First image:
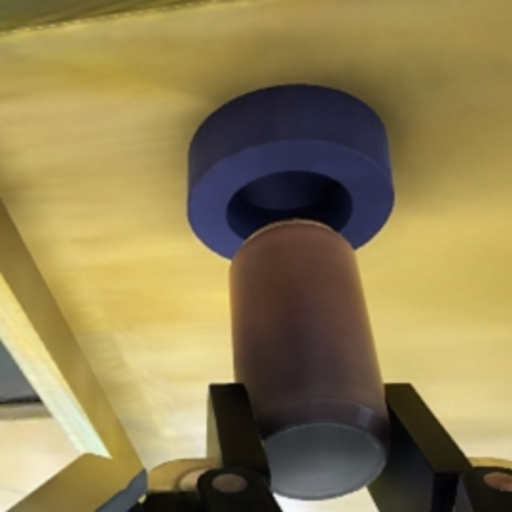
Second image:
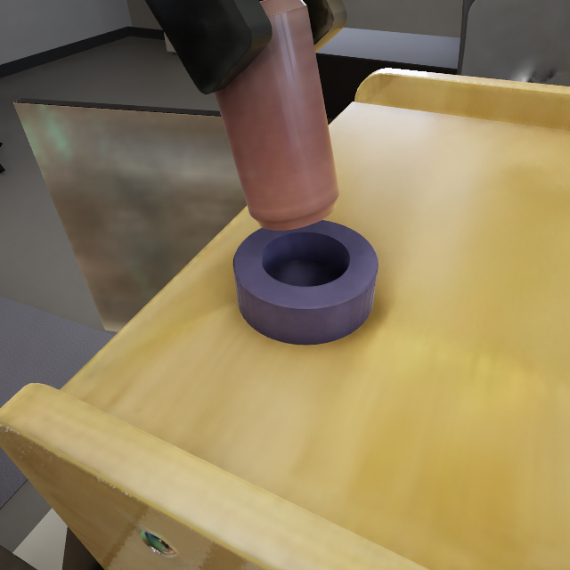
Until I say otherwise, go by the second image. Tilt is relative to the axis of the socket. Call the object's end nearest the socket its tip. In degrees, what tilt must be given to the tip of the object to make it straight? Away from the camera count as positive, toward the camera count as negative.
+10°
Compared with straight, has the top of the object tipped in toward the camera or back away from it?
It has tipped 10 degrees back away from the camera.
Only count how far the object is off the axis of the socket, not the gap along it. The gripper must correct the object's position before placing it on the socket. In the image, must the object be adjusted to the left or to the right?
To the right
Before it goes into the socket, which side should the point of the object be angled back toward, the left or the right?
It should be angled back toward the left.
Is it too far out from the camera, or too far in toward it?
Too far out from the camera, 1.3 mm.
